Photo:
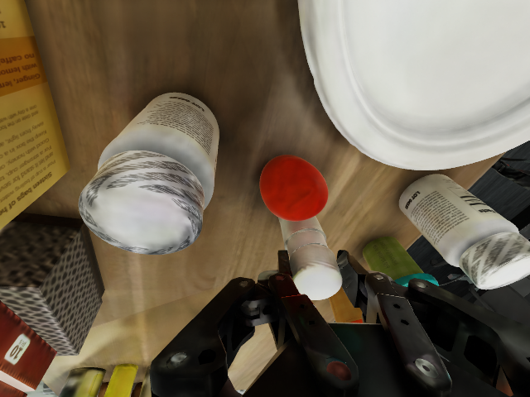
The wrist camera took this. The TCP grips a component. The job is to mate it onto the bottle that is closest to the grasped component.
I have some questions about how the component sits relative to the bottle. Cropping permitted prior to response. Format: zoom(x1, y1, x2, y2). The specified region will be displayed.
zoom(250, 210, 350, 310)
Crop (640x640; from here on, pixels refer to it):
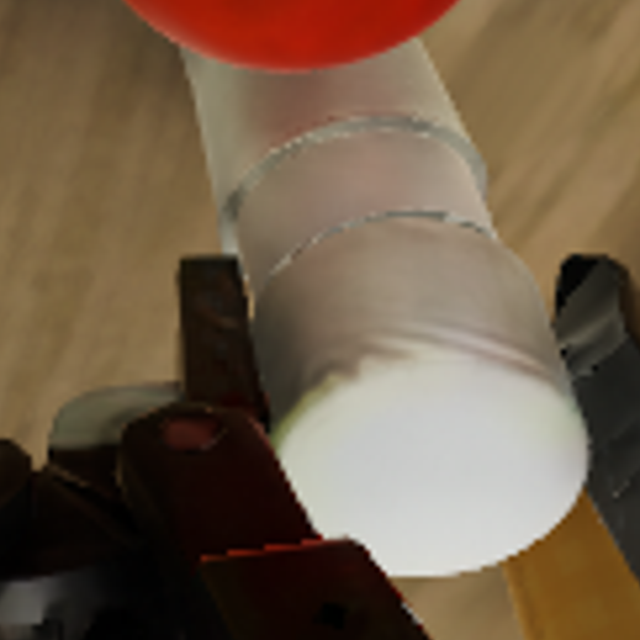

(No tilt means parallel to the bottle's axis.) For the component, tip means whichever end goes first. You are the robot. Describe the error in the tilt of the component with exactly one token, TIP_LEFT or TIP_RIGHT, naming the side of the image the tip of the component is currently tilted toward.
TIP_RIGHT

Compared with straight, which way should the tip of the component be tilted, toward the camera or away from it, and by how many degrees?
Toward the camera, 11°

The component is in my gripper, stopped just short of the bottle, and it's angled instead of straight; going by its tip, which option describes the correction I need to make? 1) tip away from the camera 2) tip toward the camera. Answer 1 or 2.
2

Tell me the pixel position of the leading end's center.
(394, 331)

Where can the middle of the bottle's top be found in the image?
(381, 295)

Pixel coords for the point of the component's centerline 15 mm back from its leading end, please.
(420, 439)

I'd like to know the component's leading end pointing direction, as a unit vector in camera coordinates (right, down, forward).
[0.01, -0.49, 0.87]

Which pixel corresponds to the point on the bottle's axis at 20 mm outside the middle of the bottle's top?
(432, 453)

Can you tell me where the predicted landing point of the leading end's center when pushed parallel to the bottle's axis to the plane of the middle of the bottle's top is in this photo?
(380, 287)

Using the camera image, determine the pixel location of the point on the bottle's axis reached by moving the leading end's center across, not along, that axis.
(395, 339)

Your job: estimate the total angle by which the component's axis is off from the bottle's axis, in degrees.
12°
